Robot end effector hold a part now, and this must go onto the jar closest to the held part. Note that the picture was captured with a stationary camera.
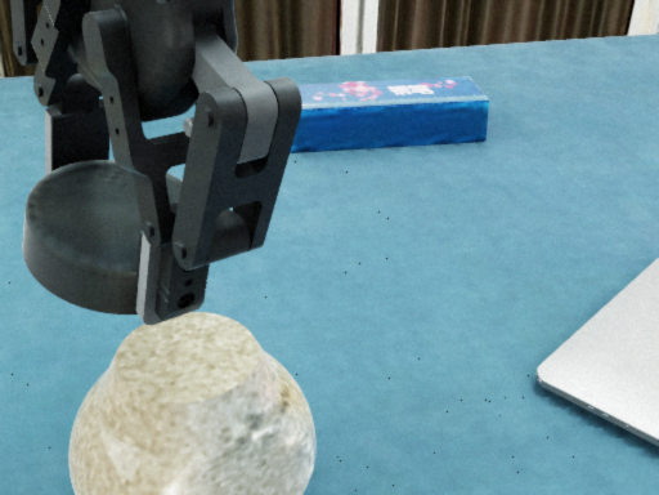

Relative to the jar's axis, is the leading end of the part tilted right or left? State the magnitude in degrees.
Left, 13°
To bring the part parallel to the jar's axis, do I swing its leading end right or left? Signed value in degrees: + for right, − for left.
13
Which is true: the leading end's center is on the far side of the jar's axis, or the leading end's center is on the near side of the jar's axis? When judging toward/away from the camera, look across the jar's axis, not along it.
Far side
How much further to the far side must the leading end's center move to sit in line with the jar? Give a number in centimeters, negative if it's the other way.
-1.21
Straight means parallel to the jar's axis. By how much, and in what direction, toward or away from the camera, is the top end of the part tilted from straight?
8° toward the camera
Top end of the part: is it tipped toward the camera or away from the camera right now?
toward
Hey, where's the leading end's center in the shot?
(117, 252)
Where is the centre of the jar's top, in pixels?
(187, 354)
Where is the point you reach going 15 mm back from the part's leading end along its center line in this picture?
(122, 220)
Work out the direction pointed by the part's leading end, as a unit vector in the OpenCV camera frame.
[-0.26, 0.77, 0.58]
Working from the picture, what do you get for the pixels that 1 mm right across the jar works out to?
2.7
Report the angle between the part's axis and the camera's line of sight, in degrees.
51°
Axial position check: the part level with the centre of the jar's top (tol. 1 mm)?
No
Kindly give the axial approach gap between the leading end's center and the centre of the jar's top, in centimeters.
4.11 cm
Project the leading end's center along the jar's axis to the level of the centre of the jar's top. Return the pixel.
(128, 341)
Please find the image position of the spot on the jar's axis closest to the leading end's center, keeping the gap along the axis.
(180, 264)
